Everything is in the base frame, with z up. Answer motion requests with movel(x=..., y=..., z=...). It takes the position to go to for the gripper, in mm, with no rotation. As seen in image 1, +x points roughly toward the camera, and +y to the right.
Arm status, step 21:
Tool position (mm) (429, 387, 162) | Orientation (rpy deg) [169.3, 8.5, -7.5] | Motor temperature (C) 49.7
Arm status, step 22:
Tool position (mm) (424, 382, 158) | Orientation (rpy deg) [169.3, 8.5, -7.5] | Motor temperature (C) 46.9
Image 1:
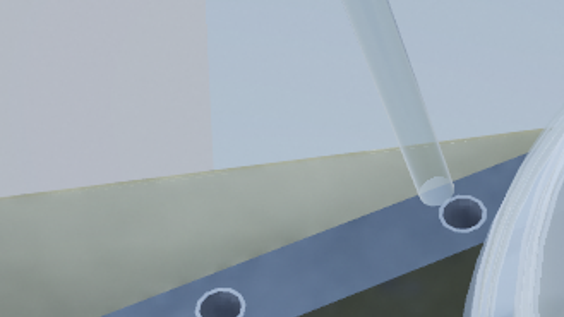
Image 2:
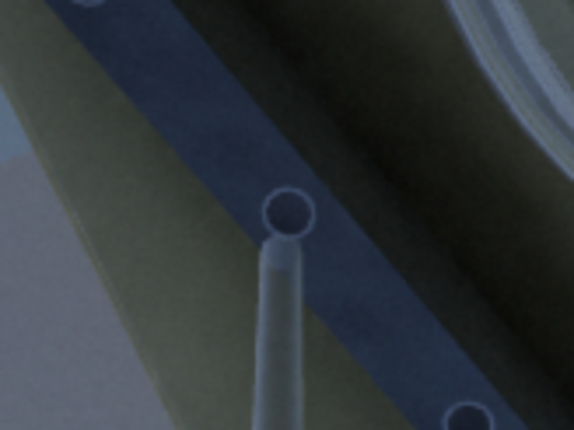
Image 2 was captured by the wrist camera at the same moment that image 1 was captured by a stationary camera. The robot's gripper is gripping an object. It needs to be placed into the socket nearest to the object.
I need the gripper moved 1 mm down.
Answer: movel(x=424, y=382, z=157)

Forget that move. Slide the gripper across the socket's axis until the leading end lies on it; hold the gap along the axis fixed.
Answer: movel(x=425, y=386, z=158)

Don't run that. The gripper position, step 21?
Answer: (429, 387, 162)
